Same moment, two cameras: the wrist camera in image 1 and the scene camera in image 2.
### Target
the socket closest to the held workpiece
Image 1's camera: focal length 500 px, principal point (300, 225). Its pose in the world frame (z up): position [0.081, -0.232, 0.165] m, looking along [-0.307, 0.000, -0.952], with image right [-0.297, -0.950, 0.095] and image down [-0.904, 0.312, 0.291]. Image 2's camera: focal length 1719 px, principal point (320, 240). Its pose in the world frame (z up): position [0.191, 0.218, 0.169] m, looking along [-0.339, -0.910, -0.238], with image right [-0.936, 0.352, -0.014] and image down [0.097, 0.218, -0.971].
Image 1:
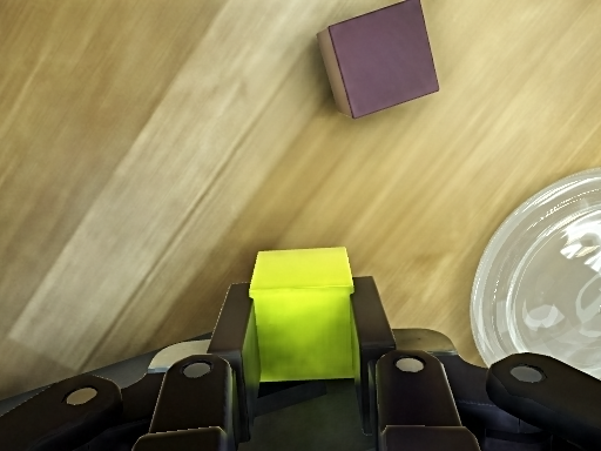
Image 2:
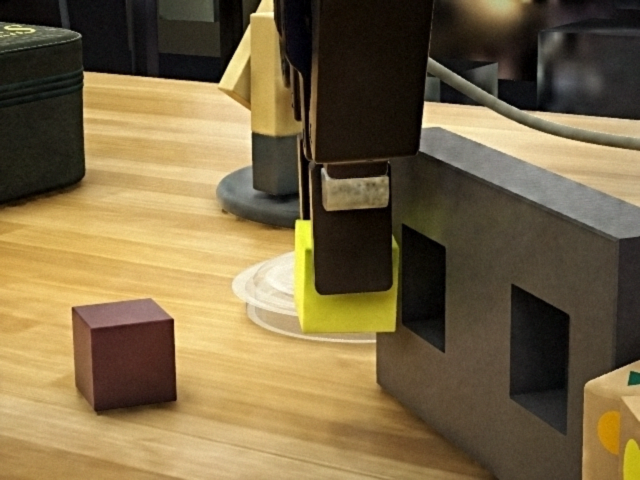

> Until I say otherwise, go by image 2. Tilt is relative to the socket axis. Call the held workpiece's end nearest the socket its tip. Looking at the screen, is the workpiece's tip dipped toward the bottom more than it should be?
Yes

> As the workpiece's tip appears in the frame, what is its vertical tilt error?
Tip tilted down

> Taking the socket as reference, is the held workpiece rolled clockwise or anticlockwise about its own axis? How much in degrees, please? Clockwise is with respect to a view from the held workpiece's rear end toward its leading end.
clockwise, 6 degrees

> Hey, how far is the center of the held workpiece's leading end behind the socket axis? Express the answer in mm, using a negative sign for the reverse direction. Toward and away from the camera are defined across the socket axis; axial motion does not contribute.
+12

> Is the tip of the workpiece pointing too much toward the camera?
Yes

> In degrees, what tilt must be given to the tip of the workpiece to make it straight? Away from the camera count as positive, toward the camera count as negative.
+13°
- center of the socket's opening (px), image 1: (269, 377)
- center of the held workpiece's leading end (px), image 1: (307, 352)
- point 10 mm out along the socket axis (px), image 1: (258, 348)
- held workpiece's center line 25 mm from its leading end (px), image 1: (301, 271)
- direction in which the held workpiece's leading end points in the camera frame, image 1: [0.06, 0.94, 0.33]
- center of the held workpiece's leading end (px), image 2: (390, 274)
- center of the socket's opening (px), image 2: (422, 287)
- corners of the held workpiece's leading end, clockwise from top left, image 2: (385, 217), (399, 247), (395, 332), (382, 299)
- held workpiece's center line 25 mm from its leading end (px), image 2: (304, 275)
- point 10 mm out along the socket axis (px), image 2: (390, 290)
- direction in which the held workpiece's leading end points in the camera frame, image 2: [0.99, -0.01, 0.12]
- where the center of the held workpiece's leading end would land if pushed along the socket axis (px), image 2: (405, 272)
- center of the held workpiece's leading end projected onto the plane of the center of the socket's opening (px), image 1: (311, 366)

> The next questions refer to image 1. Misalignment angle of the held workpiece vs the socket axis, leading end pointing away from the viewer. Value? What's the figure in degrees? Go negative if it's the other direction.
+3

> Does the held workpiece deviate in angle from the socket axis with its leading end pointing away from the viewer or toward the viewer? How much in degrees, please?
away, 3 degrees

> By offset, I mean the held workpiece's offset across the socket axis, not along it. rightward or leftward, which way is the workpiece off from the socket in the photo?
rightward

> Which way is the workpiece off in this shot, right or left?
It's off to the right.
